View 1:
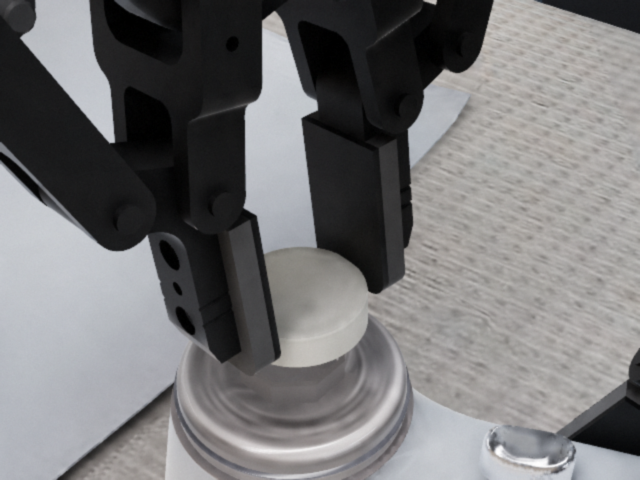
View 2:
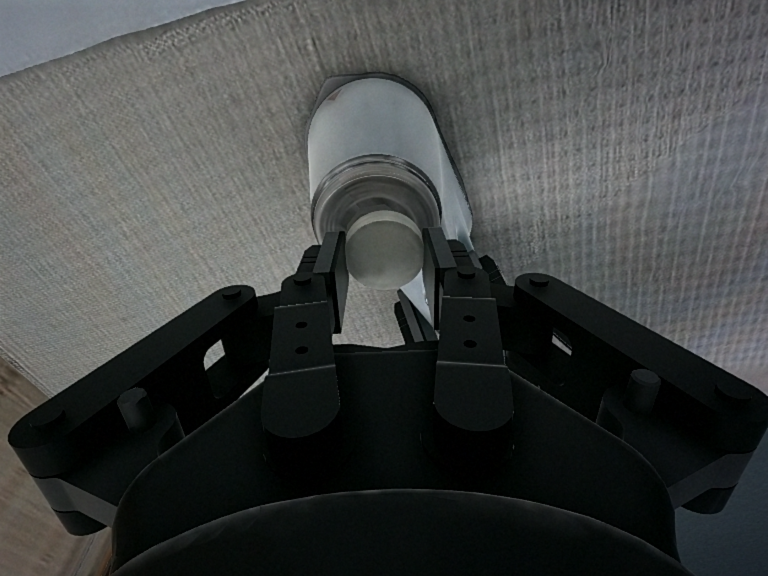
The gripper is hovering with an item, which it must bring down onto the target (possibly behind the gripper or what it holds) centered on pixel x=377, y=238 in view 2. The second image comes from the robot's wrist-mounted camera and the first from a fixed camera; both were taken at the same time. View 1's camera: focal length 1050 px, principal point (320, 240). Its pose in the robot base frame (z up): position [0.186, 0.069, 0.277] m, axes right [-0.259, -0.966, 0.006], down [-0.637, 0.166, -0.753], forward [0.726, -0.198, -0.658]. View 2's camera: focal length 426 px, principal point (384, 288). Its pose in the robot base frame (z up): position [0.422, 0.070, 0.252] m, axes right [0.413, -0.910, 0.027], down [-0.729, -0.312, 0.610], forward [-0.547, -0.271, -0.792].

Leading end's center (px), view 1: (299, 317)
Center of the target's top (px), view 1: (291, 346)
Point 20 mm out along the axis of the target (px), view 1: (290, 281)
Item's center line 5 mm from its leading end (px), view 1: (298, 300)
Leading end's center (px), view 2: (384, 246)
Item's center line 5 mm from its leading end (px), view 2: (384, 253)
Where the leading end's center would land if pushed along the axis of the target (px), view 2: (383, 237)
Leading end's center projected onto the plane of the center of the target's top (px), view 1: (299, 340)
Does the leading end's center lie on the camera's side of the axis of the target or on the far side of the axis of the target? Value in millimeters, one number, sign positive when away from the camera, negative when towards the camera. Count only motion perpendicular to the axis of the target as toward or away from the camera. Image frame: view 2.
-0.4
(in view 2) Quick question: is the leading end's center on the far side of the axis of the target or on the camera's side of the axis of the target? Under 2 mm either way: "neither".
neither
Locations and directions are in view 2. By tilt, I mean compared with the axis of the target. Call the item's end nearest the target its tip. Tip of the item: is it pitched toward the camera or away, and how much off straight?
Away, 3°
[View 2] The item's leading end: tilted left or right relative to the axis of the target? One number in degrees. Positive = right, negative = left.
0
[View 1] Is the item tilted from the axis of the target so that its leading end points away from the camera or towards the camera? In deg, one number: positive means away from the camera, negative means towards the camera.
-2
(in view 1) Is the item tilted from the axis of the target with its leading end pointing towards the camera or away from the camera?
Towards
